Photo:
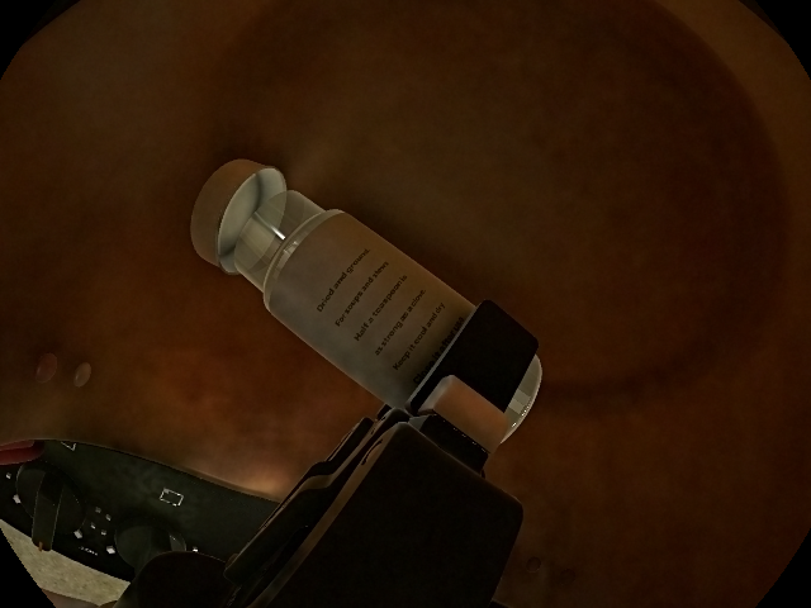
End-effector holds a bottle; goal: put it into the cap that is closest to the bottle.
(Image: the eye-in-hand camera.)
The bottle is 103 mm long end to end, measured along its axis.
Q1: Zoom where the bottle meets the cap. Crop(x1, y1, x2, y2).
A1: crop(150, 60, 610, 520)
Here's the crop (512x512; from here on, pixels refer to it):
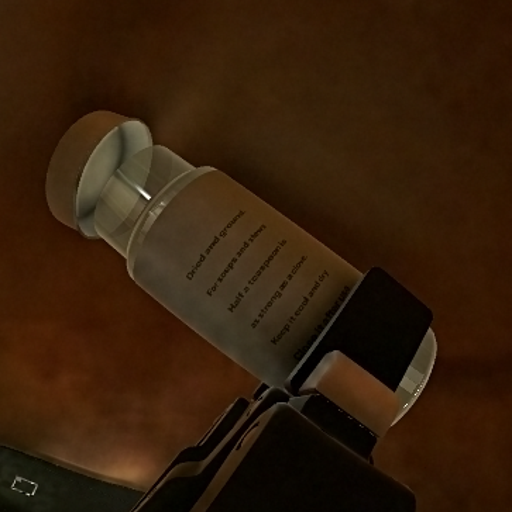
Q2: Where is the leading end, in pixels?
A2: (135, 193)
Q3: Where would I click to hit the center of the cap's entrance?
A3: (116, 180)
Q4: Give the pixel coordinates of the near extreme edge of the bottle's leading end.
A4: (108, 181)
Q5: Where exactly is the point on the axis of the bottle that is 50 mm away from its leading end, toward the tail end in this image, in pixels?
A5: (256, 286)
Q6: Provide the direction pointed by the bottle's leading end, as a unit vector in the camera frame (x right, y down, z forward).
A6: [-0.80, -0.60, 0.03]
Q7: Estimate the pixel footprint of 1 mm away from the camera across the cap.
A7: 1.6
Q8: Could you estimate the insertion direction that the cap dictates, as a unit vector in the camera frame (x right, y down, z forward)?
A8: [-0.91, -0.41, 0.00]
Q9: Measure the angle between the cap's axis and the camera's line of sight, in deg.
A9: 59°
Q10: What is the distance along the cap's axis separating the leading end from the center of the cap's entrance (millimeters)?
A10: 4.7 mm
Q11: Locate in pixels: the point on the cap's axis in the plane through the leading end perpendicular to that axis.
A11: (128, 185)
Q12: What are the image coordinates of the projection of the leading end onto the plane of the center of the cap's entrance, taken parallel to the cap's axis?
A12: (124, 188)
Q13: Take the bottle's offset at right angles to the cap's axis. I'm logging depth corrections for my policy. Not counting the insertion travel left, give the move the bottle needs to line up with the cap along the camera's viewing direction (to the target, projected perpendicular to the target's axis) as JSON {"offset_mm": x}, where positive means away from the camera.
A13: {"offset_mm": -6.7}
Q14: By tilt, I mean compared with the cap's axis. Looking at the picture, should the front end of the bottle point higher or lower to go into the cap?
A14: lower
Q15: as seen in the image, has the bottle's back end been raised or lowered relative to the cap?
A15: it's been lowered.
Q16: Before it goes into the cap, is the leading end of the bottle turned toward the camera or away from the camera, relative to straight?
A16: away
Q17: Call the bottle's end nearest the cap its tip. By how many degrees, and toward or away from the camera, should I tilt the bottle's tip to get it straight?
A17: 2 degrees, toward the camera.
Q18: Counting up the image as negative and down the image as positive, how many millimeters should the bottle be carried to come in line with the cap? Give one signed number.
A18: -1.5 mm
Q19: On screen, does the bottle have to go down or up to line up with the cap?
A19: Up
